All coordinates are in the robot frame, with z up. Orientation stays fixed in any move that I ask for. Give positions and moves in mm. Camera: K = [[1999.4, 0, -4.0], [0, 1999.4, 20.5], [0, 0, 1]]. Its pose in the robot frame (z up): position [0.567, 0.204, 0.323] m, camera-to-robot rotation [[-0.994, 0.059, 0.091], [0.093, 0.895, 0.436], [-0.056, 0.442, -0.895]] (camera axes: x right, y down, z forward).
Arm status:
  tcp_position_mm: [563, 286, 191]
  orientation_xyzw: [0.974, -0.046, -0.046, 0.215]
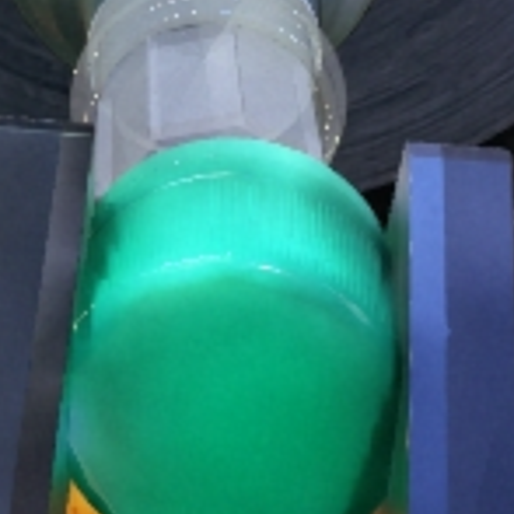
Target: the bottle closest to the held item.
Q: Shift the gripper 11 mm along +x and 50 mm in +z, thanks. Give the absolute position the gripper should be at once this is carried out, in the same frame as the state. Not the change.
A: [574, 286, 241]

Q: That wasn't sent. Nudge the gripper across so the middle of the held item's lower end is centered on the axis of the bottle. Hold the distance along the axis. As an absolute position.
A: [564, 288, 191]

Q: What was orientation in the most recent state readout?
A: [0.974, -0.046, -0.046, 0.215]
